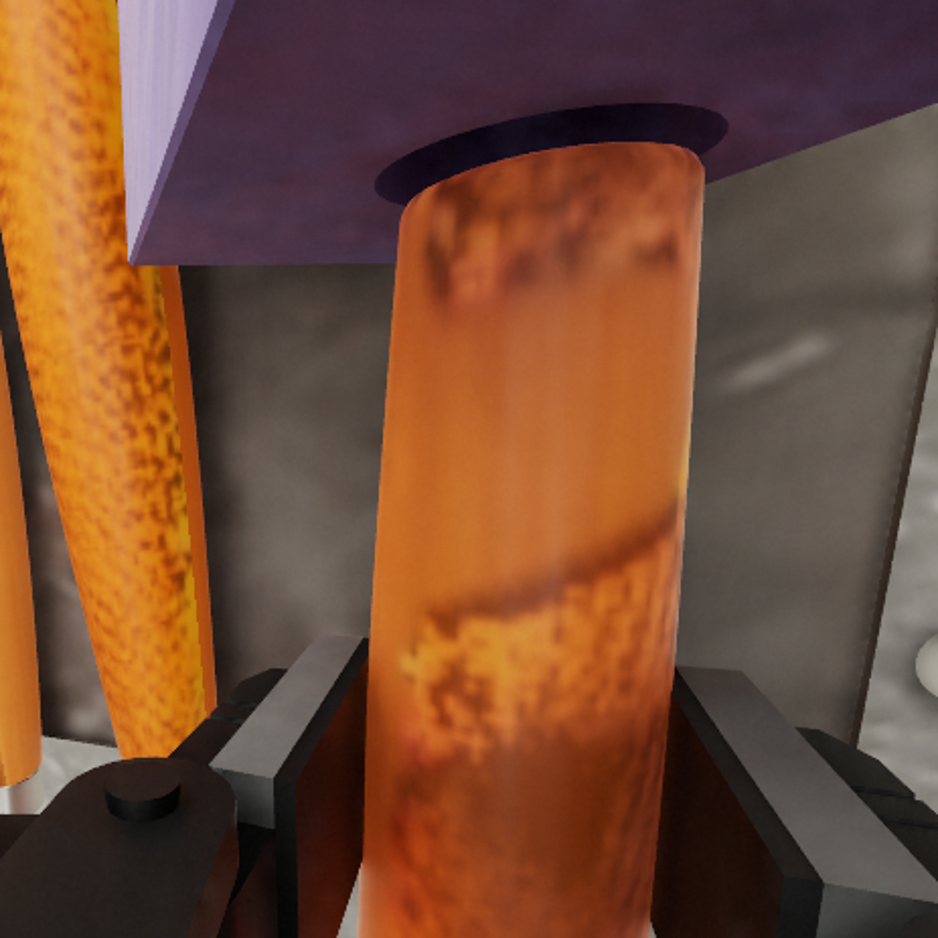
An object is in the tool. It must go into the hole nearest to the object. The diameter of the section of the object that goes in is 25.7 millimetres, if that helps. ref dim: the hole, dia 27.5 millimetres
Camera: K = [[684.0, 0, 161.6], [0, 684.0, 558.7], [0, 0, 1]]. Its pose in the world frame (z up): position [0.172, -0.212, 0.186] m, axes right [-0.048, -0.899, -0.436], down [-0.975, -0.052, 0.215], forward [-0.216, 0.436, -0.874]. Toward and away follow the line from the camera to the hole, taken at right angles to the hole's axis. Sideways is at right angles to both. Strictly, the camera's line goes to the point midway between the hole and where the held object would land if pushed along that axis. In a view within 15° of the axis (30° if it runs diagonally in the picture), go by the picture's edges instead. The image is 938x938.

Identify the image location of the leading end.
(539, 184)
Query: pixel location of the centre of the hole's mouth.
(532, 167)
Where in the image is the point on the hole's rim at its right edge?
(724, 137)
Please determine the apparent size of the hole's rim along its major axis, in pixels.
358 px
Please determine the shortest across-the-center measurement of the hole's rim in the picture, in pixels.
87 px
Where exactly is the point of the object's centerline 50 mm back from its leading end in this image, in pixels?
(503, 723)
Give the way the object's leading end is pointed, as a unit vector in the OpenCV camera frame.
[-0.04, -0.98, -0.21]
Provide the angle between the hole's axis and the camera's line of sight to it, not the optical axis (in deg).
76 deg
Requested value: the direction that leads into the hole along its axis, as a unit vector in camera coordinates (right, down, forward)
[-0.03, -0.97, -0.22]
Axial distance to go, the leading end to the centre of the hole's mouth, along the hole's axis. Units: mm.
2.4 mm
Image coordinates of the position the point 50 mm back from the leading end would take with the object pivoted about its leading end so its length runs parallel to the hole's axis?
(493, 720)
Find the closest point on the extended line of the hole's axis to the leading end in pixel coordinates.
(530, 196)
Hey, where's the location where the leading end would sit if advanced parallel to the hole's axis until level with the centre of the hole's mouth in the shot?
(542, 152)
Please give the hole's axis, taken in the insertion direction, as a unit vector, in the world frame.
[1.00, -0.02, 0.00]
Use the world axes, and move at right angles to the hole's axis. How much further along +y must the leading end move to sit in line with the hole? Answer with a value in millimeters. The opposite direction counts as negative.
+0.6
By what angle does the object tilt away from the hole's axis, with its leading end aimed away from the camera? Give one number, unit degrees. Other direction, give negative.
0
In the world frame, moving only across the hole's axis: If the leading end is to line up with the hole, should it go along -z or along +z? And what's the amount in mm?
-z, 4.0 mm
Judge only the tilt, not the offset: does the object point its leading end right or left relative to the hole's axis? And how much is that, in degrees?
left, 1 deg
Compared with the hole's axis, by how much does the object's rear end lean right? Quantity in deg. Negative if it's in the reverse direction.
+1
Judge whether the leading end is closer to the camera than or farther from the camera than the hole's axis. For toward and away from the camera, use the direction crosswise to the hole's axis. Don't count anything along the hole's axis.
closer
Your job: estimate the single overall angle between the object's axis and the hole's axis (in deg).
1 deg
